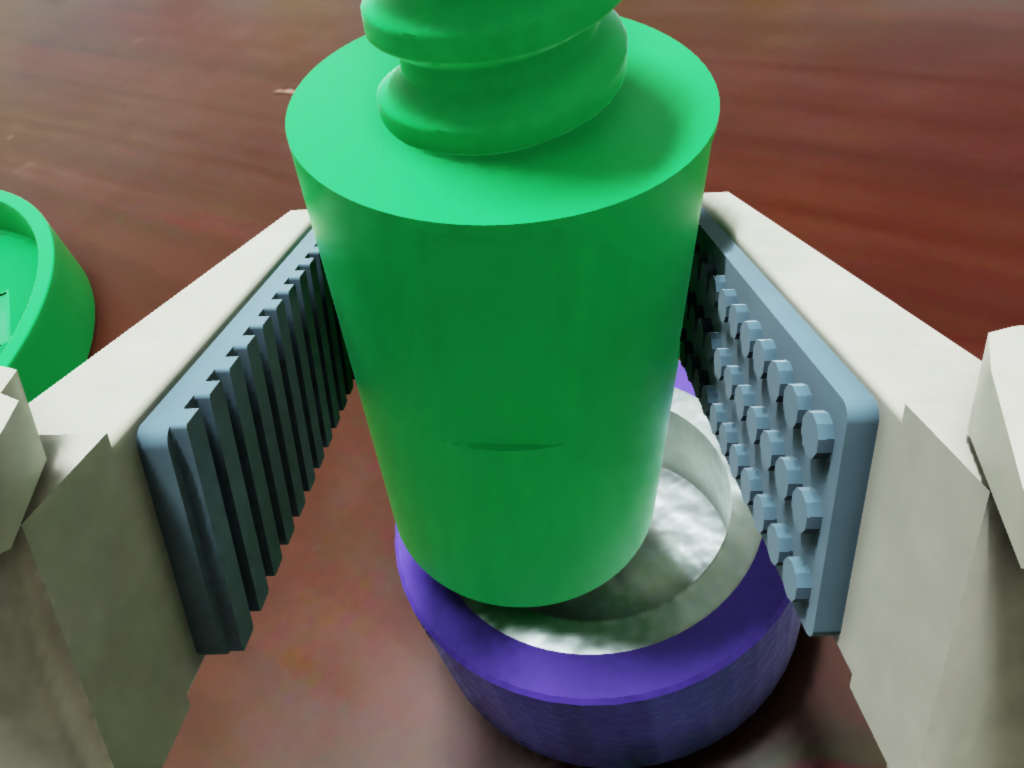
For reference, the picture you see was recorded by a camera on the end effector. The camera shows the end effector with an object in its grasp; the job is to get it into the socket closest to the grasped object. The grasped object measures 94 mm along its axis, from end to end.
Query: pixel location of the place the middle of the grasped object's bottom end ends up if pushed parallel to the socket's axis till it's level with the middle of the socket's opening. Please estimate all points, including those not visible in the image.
(529, 505)
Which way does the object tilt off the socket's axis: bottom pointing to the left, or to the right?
Left
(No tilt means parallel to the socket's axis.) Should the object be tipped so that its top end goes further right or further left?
left
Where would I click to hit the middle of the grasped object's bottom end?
(523, 485)
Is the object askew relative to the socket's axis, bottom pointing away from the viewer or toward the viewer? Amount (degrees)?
3° away
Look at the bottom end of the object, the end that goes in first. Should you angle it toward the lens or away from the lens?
toward
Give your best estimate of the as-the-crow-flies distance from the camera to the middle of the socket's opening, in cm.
13.2 cm
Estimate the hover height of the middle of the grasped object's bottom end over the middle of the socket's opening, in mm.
6
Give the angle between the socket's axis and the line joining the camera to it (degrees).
36
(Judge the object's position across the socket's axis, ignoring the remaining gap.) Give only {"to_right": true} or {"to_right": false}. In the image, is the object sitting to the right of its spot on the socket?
{"to_right": false}
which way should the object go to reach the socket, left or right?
right
